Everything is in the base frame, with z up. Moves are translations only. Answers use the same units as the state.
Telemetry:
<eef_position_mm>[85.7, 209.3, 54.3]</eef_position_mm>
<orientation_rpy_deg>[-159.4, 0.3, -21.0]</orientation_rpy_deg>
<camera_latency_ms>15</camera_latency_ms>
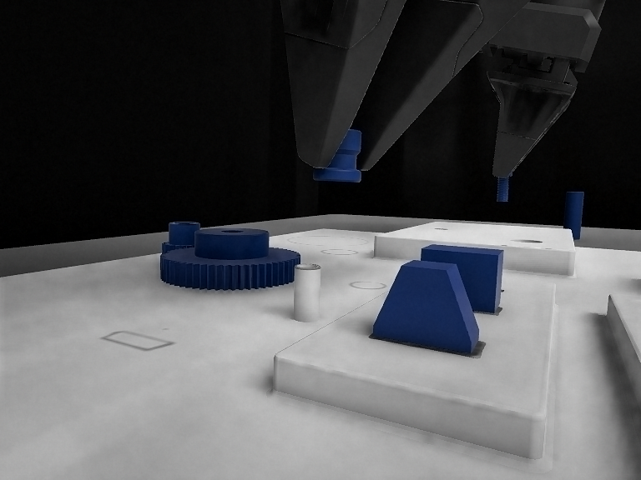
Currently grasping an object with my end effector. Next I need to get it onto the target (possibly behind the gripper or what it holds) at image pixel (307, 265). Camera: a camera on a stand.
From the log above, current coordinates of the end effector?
[85.7, 209.3, 54.3]
